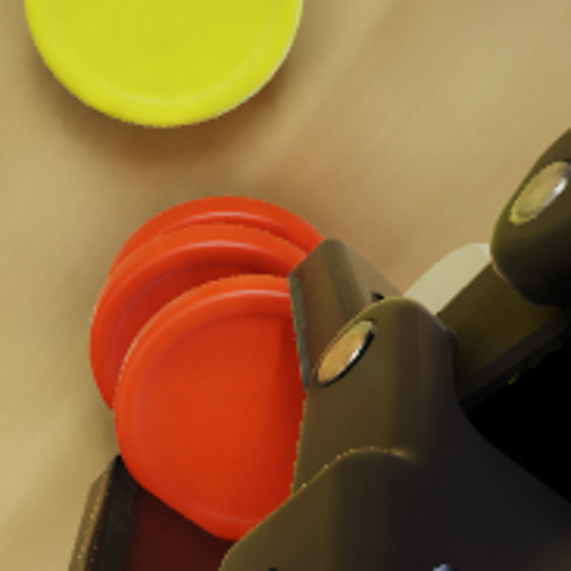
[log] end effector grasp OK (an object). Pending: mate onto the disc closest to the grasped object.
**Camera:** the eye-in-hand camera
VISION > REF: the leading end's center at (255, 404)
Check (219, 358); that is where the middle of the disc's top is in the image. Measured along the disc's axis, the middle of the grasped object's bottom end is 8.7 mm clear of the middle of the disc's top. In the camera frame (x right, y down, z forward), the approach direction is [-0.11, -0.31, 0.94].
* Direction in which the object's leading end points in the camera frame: [-0.08, -0.12, 0.99]
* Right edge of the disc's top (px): (351, 349)
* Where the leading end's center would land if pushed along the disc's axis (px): (251, 364)
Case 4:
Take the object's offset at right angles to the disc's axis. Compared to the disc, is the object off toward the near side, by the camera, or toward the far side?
Toward the far side, 1.1 mm.
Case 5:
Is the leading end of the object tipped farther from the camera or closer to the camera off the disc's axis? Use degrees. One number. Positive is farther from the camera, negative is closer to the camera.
+11.2
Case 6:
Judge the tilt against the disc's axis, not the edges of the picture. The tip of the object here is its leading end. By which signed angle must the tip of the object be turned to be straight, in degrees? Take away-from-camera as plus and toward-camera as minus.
-11.2°
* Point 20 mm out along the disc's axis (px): (224, 457)
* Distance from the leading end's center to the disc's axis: 4.0 mm
